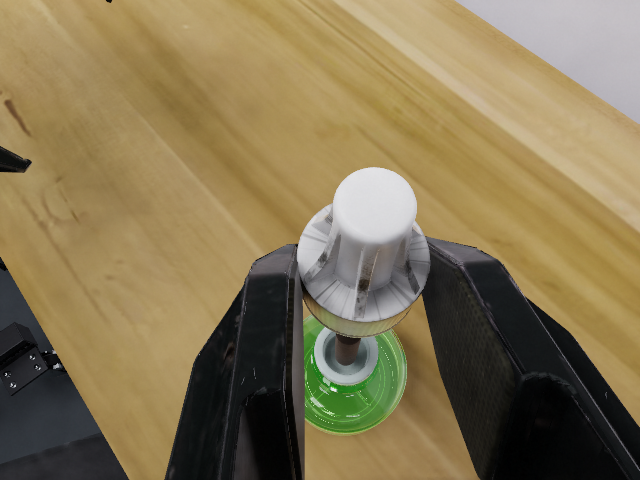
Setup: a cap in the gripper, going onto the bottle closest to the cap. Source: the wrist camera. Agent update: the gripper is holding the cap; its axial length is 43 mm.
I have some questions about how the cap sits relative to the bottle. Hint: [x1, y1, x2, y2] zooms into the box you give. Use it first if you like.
[300, 220, 490, 410]
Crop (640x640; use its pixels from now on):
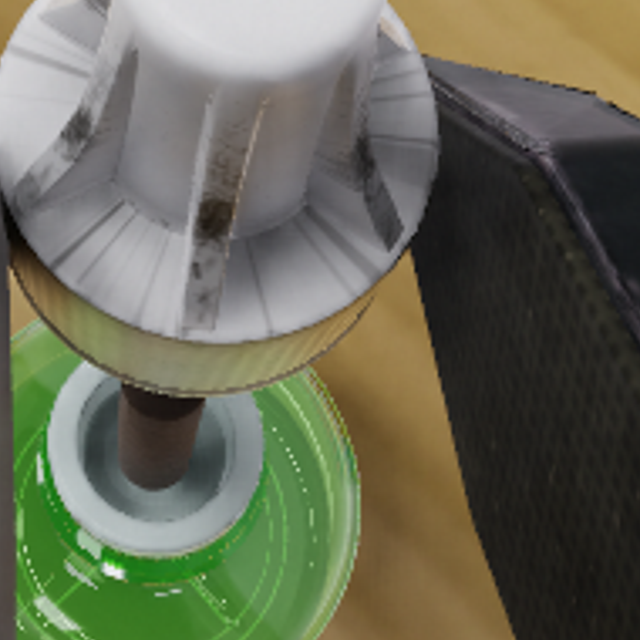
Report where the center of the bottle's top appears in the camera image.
(165, 375)
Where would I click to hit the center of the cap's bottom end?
(195, 198)
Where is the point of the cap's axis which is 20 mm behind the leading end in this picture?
(217, 104)
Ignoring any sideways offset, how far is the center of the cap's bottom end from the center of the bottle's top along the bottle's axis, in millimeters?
Unclear from nearly end-on: roughly 6 to 20 mm. A look from the side would settle it.
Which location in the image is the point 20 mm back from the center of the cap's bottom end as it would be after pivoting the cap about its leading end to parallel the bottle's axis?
(213, 81)
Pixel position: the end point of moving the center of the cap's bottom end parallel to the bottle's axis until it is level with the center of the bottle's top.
(186, 261)
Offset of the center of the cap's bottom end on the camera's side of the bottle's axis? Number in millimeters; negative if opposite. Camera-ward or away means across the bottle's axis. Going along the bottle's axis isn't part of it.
-9
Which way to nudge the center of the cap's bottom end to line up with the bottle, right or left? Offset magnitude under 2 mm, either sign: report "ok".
ok
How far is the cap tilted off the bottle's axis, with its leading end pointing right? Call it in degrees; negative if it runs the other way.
-1
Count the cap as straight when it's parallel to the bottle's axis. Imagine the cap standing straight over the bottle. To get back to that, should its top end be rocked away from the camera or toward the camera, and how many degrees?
Away from the camera, 4 degrees.
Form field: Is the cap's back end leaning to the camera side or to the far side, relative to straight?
The back end leans 4° to the camera side.
